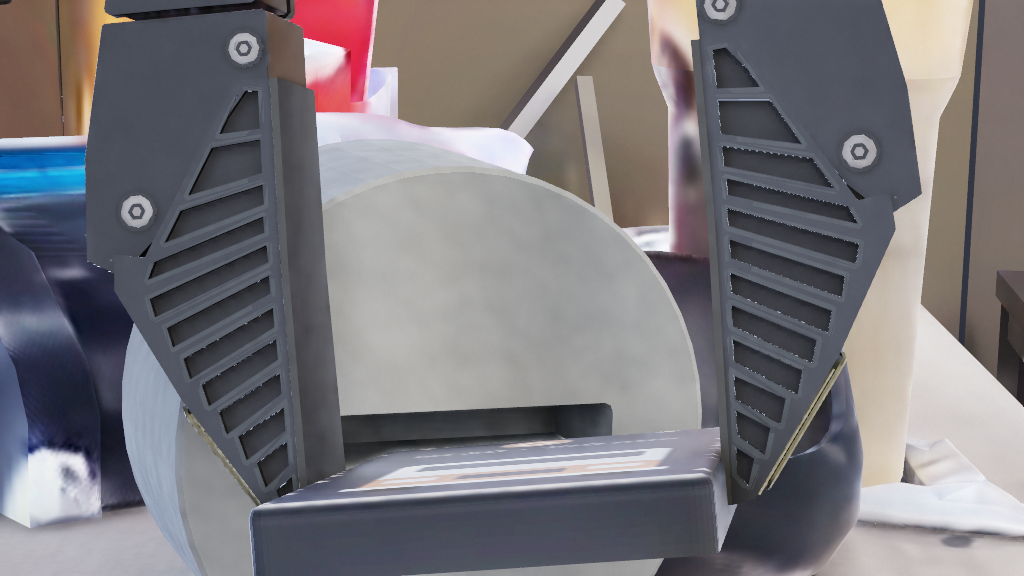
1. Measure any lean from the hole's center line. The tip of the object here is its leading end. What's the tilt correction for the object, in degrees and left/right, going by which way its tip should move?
28° left
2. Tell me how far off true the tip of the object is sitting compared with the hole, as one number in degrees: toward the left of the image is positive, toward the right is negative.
-28°
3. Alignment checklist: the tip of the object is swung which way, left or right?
right
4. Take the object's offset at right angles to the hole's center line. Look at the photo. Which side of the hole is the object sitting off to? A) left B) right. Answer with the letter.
B
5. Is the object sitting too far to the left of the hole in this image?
No
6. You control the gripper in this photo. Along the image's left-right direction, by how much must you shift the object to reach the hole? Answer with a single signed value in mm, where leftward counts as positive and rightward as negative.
+10.9 mm
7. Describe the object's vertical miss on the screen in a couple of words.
Too far up
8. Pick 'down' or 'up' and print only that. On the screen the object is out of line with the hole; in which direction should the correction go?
down
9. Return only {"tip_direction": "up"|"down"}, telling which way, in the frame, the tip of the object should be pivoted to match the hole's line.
{"tip_direction": "up"}
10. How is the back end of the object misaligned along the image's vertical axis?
Tilted up
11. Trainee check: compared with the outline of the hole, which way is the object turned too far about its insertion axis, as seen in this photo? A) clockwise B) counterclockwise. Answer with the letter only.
B
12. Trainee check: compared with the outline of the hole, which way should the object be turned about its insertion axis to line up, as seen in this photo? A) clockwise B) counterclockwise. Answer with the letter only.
A
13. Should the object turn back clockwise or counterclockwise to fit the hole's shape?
clockwise
